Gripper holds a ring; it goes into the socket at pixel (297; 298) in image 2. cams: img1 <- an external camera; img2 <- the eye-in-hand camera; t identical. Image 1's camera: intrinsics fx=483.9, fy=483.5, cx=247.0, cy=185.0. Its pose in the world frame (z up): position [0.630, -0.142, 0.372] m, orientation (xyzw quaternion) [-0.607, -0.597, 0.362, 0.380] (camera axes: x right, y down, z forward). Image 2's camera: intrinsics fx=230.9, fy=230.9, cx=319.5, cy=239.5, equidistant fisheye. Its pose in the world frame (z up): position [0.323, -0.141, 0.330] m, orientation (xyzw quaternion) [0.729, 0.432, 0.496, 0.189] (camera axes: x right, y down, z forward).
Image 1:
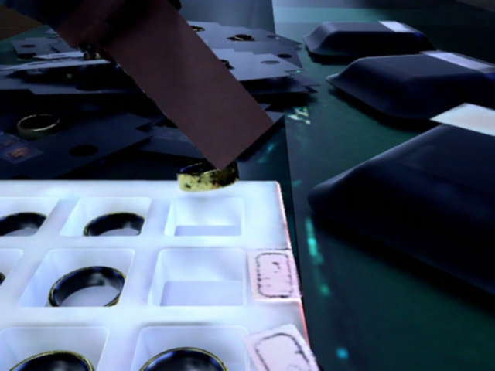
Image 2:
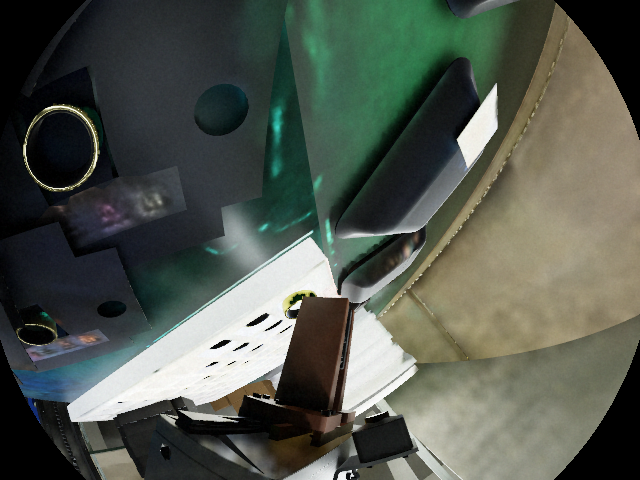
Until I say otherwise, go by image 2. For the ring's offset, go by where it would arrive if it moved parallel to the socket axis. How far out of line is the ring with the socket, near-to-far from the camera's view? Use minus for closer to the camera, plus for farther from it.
-13.6 mm

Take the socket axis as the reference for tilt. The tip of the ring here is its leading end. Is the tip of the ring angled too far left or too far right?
Too far right

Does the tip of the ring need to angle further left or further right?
Further left

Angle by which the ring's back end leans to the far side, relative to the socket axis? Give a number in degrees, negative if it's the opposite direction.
-14

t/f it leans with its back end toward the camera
true
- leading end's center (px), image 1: (209, 184)
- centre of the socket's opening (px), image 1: (206, 215)
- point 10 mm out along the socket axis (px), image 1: (205, 191)
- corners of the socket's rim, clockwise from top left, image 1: (173, 197), (242, 197), (244, 235), (164, 235)
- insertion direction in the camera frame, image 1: [-0.01, 0.89, 0.45]
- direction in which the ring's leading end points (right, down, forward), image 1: [0.14, 0.97, 0.21]
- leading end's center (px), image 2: (298, 300)
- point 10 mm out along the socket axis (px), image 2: (305, 309)
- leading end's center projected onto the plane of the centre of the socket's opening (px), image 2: (294, 293)
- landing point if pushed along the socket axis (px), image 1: (209, 197)

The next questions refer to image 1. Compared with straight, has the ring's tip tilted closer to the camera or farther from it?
Closer to the camera.

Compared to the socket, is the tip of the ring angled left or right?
Right.

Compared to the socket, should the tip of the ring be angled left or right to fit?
Left.

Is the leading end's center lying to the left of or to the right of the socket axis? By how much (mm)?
right, 1.5 mm

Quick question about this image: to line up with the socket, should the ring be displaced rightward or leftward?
It should be displaced leftward.
